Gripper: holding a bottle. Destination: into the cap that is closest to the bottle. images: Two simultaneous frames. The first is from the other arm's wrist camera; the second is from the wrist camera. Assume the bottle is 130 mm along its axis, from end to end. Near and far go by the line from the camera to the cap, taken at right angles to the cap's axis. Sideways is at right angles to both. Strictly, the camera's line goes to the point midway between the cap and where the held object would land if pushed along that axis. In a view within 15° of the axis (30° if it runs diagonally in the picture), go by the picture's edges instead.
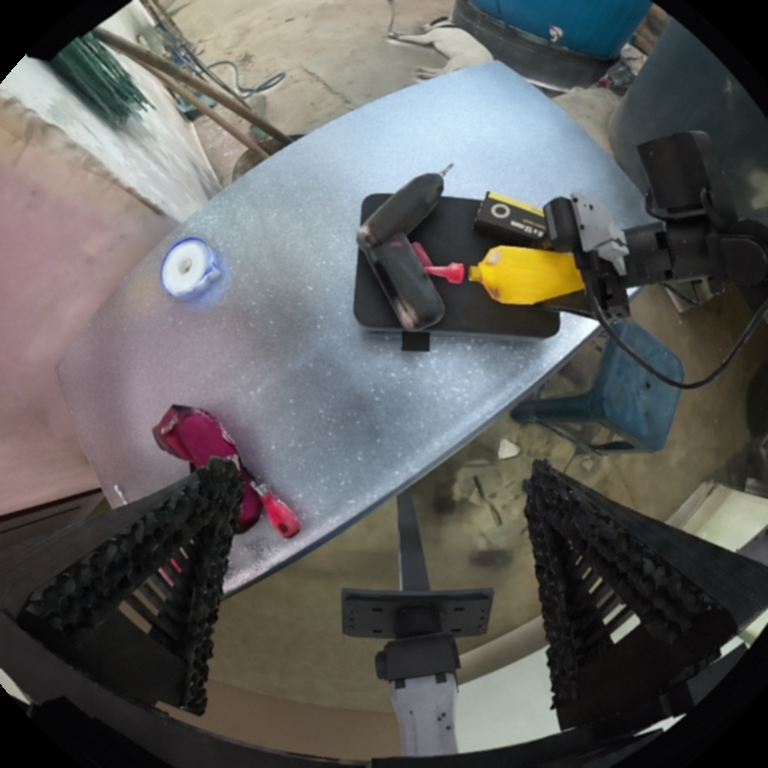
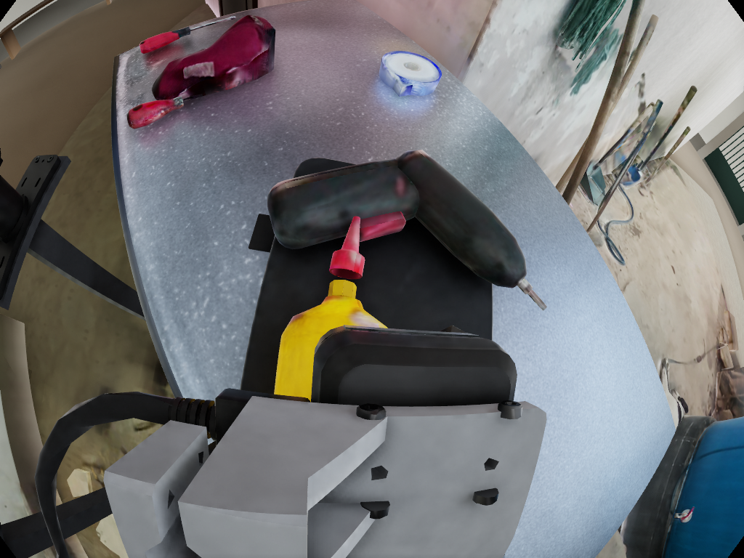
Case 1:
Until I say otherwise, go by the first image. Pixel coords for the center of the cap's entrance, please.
(460,273)
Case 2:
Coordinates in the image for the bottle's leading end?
(470,273)
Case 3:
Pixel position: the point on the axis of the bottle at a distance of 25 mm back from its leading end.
(493,274)
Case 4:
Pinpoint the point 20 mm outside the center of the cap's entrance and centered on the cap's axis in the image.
(479,276)
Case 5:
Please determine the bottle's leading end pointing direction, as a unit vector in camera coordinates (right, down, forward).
[-1.00, -0.01, 0.07]
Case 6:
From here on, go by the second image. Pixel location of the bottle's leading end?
(343,284)
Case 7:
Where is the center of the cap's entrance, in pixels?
(345,273)
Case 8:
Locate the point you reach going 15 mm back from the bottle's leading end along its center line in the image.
(340,309)
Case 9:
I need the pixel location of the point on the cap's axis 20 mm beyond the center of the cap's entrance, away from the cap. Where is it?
(338,306)
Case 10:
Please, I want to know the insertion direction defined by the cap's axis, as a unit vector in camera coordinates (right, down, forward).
[0.18, -0.94, 0.29]
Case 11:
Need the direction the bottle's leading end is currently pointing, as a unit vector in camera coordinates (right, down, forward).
[0.08, -0.91, 0.40]
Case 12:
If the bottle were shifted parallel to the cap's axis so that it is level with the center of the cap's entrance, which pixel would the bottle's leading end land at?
(346,270)
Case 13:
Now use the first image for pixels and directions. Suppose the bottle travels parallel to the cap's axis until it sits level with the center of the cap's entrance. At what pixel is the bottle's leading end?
(462,272)
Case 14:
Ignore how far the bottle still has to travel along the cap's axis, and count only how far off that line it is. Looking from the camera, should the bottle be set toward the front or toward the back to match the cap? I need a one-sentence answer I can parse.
It should be set toward the back.
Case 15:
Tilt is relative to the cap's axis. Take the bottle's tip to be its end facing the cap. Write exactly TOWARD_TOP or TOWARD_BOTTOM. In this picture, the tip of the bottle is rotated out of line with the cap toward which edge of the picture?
TOWARD_BOTTOM
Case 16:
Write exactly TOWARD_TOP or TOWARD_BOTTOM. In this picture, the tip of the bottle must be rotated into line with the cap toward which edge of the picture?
TOWARD_TOP
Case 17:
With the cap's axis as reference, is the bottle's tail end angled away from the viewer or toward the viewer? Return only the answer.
toward
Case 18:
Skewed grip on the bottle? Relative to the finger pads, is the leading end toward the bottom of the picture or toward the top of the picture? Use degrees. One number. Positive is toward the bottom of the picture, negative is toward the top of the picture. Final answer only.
-2
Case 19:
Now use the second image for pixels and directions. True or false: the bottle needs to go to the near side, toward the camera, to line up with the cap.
False
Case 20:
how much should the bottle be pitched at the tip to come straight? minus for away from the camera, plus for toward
+7°
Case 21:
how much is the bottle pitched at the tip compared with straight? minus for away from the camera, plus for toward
-7°
